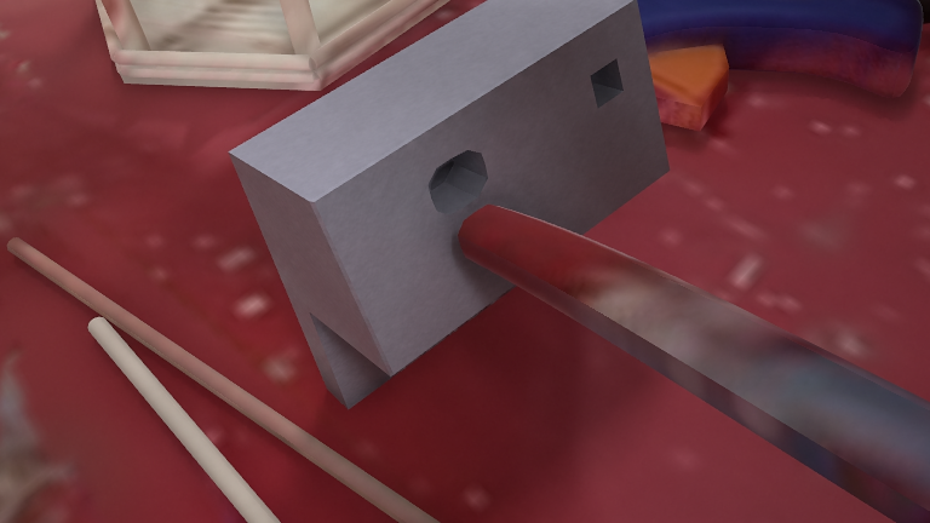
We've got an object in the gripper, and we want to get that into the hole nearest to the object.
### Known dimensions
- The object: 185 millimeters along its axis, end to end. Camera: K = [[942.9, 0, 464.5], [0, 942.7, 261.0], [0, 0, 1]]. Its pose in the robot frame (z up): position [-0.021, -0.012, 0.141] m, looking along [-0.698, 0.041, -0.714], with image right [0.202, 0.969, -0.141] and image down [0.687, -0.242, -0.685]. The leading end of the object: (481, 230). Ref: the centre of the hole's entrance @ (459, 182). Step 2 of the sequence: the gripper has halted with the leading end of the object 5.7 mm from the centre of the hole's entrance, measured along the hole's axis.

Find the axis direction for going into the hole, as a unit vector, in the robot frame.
[-0.86, -0.45, -0.22]

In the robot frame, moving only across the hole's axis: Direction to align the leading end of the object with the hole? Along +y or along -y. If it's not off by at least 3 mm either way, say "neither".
neither

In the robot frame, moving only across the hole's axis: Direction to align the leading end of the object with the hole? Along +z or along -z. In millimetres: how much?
+z, 6.4 mm

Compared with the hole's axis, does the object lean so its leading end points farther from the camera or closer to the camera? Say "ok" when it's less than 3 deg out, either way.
ok

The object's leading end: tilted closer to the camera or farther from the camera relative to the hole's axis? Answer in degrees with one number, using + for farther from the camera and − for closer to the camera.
0

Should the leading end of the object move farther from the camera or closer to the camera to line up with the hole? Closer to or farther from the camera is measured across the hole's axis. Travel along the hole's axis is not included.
closer

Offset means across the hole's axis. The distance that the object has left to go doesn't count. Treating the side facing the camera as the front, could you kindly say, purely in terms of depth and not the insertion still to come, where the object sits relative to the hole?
Behind it

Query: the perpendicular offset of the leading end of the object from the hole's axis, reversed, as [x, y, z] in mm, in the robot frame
[-2.2, 1.0, 6.4]
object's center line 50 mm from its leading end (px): (721, 352)
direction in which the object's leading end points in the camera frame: [-0.58, -0.33, 0.75]
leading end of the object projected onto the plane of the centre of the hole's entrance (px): (461, 220)
